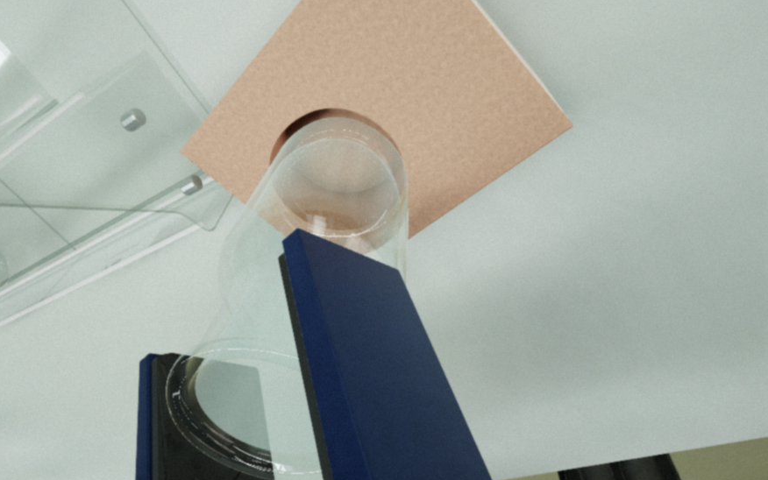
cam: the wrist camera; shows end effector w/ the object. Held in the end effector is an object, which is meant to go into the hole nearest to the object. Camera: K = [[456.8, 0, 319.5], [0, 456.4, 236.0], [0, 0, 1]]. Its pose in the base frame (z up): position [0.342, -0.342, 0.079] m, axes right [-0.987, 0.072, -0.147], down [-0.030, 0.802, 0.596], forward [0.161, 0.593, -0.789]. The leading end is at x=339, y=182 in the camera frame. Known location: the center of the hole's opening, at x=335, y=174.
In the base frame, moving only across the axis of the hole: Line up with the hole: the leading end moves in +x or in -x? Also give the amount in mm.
+x, 1.9 mm
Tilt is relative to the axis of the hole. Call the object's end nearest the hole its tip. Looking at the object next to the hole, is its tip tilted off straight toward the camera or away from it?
Its tip is tilted off away from the camera.
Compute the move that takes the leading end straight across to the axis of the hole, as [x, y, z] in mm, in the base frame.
[1.9, -0.3, 0.0]
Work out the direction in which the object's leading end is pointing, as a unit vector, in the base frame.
[-0.02, 0.07, -1.00]
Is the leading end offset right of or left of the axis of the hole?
right
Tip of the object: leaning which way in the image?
Right
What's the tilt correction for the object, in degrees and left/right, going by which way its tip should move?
2° left
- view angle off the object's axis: 27°
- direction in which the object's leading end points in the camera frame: [0.17, -0.54, 0.82]
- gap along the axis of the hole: 4.4 mm
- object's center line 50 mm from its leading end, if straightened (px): x=316, y=287
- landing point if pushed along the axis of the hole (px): x=341, y=175
